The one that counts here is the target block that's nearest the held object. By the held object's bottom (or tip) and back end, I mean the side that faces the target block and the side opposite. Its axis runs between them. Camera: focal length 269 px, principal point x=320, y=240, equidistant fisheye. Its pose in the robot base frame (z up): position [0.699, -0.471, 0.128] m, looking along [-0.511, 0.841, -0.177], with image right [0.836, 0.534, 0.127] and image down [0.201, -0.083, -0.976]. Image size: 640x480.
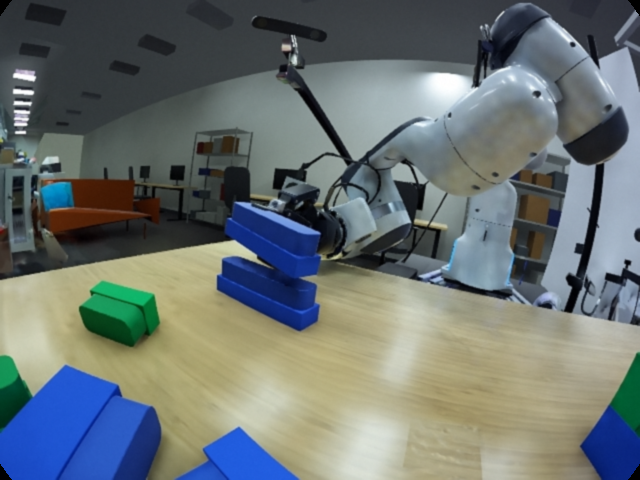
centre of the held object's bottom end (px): x=264, y=251
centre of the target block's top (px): x=264, y=270
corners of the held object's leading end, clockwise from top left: x=224, y=233, x=245, y=233, x=317, y=274, x=293, y=278
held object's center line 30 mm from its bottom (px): x=270, y=224
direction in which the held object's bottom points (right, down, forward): [-0.24, 0.94, 0.23]
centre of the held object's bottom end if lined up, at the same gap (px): x=265, y=253
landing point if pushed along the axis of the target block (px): x=263, y=268

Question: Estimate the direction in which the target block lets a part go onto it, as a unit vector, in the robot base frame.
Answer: [0.00, 0.00, -1.00]

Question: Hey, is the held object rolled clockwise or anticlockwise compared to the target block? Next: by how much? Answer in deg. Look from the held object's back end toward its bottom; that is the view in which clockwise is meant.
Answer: clockwise, 9°

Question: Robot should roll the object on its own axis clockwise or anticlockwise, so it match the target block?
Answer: anticlockwise

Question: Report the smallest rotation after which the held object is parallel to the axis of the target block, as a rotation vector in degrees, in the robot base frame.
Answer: [1, -7, 0]

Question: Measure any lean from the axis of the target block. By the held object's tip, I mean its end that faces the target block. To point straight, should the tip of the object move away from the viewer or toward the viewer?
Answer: toward

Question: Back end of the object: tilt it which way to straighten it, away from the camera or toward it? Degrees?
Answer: Away from the camera, 4°

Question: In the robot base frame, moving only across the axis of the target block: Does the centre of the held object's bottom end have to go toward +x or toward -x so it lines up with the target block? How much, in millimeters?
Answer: +x, 5 mm

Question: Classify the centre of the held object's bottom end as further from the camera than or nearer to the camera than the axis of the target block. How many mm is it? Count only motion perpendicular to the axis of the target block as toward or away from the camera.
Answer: Unclear from this view: probably between 5 mm nearer and 10 mm further. A closer look or another angle would help.

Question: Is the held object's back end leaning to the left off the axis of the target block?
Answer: no

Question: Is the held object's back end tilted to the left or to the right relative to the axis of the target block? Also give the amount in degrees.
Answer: right, 6°
